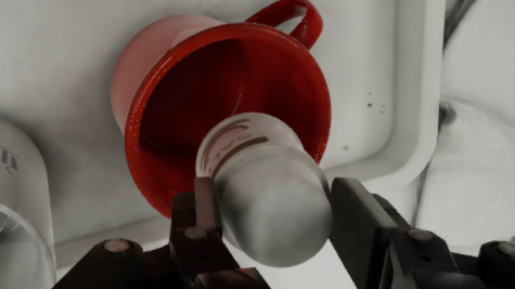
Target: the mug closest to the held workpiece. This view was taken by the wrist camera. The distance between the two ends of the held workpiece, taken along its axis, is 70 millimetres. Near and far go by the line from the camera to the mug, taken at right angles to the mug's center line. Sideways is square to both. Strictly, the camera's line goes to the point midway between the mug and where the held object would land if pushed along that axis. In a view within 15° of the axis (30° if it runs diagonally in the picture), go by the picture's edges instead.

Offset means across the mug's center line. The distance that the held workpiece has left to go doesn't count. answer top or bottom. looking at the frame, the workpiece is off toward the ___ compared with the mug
bottom

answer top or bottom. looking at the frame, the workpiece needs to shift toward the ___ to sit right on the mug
top

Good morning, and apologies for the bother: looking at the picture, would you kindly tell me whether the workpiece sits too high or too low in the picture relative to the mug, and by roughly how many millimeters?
Too low, by 4 mm

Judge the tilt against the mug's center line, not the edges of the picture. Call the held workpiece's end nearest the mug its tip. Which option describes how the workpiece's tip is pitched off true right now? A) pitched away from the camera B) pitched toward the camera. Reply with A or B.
A

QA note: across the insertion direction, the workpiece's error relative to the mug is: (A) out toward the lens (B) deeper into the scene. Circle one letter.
B

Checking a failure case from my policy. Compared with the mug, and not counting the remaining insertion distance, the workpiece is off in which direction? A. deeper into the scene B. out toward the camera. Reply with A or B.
A
